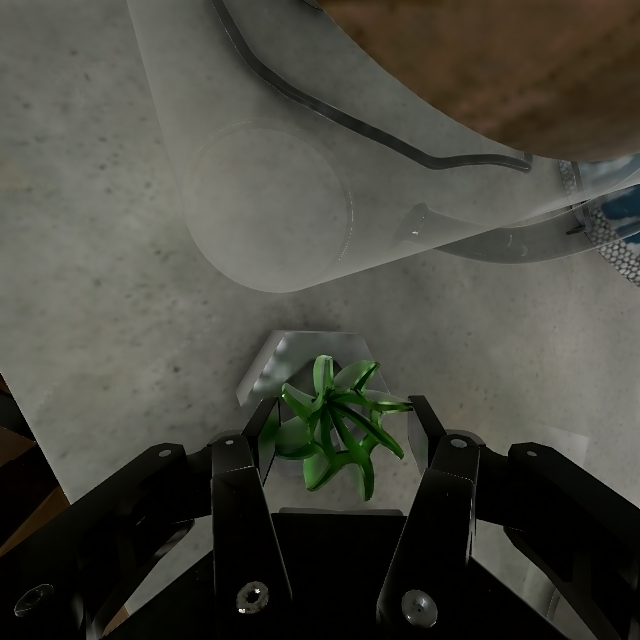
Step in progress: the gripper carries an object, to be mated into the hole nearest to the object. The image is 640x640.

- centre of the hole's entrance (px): (323,402)
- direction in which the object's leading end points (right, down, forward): [-0.16, 0.04, 0.99]
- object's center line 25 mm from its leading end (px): (334,413)
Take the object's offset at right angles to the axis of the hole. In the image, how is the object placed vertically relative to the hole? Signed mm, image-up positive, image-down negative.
+1 mm
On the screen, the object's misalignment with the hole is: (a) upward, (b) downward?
(a) upward
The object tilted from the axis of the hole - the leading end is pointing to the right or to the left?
right
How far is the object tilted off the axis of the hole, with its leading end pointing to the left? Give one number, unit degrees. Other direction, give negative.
-10
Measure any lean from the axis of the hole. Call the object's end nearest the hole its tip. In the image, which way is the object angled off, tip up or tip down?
Tip down
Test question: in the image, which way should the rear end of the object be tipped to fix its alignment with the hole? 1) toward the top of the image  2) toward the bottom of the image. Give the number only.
2
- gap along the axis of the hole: 3 mm
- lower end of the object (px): (325,402)
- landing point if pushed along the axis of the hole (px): (323,400)
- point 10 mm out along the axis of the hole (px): (329,407)
